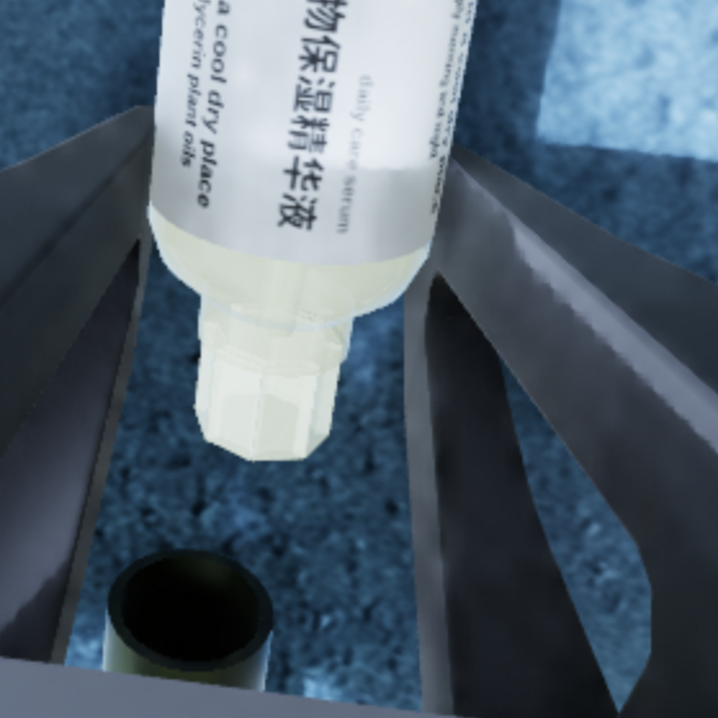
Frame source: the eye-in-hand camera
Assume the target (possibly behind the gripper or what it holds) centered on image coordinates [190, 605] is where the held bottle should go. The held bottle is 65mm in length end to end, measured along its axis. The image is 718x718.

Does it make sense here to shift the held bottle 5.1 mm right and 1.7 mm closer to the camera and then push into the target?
Not yet. That move goes the wrong way. Move the held bottle 5.1 mm left and 1.7 mm closer to the camera. Then guide it straight in.
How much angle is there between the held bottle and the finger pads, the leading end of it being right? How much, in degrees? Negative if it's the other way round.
0.3
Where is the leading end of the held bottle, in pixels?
(261, 421)
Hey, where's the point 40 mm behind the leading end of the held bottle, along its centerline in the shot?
(312, 43)
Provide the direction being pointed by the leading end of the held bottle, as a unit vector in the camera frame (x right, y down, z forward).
[-0.10, 0.95, 0.31]
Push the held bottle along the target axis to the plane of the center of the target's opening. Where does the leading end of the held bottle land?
(238, 601)
